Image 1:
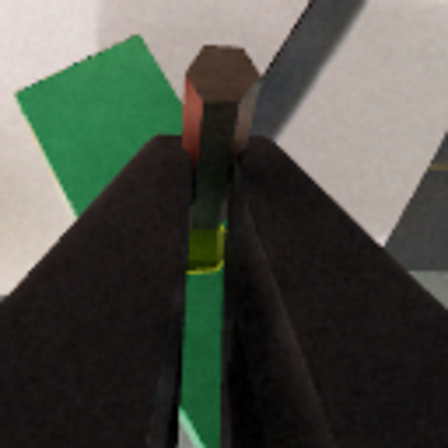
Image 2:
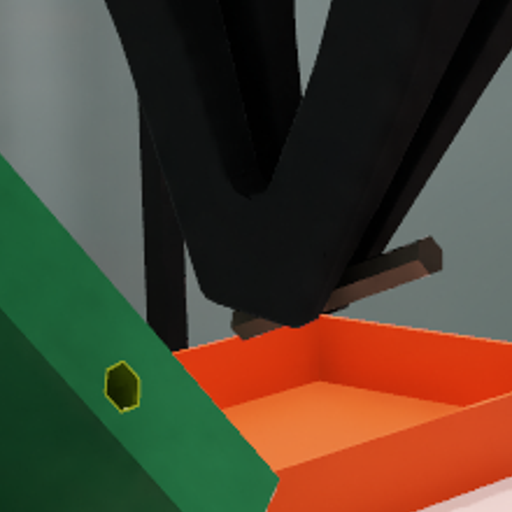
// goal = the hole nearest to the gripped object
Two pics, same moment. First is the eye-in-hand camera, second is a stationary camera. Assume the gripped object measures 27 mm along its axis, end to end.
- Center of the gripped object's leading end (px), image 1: (205, 209)
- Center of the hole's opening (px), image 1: (202, 246)
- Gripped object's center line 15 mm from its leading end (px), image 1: (214, 146)
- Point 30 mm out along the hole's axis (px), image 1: (204, 148)
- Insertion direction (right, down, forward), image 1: [0.02, 0.49, 0.87]
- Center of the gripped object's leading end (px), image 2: (243, 324)
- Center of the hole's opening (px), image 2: (123, 387)
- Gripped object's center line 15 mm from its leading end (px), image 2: (343, 288)
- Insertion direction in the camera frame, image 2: [-0.64, 0.26, 0.72]
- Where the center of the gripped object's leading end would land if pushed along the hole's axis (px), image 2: (116, 370)
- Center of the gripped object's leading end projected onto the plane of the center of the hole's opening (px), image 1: (203, 265)

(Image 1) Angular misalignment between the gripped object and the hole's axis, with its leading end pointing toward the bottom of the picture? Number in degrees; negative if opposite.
0

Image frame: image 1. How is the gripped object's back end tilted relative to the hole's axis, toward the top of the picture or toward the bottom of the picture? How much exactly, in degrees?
0°

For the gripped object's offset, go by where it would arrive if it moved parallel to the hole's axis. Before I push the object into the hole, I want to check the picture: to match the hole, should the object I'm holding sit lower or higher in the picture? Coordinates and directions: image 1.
higher

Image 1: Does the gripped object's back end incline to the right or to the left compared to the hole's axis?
Right

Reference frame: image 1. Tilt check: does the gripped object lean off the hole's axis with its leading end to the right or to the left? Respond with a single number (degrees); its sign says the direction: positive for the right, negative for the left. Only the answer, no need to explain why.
-2

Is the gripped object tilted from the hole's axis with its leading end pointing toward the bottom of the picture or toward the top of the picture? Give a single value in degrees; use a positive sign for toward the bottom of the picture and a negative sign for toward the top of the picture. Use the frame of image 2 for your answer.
0

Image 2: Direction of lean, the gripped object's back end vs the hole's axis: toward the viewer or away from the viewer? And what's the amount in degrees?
2° toward
